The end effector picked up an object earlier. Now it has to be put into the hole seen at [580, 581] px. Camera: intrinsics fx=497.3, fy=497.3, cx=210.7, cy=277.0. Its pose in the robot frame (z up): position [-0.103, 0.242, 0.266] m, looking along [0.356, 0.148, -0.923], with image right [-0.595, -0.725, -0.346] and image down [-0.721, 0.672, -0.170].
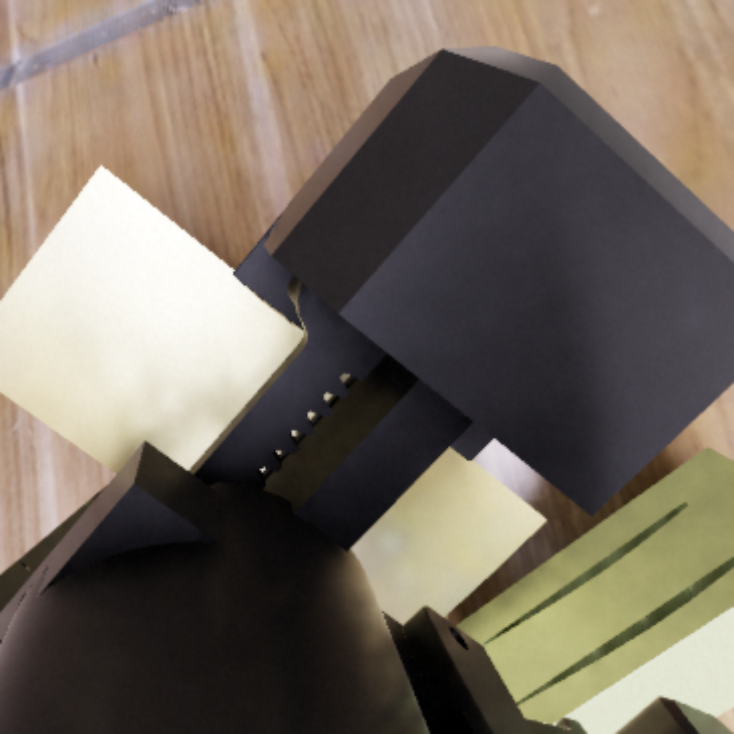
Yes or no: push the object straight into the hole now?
No. Tilt the object's back end 8 degrees to the right and 3 degrees away from the viewer, pivoting on its leading end. Move the object 32.4 mm to the right and 16.2 mm toward the viewer. Then guide it straight in.
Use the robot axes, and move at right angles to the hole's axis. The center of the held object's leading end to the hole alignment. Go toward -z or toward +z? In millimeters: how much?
10.8 mm +z
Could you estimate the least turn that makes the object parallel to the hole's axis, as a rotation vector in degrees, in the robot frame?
[3, 4, -7]
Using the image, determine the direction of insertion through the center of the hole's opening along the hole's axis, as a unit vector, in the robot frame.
[-0.90, 0.00, -0.43]
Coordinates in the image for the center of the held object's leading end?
[465, 596]
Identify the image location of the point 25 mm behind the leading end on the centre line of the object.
[414, 558]
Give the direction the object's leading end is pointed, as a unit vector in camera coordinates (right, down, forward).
[0.78, 0.61, 0.11]
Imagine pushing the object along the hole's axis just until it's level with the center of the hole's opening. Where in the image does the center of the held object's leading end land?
[479, 611]
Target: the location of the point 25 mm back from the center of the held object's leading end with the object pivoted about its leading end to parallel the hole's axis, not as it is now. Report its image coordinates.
[420, 549]
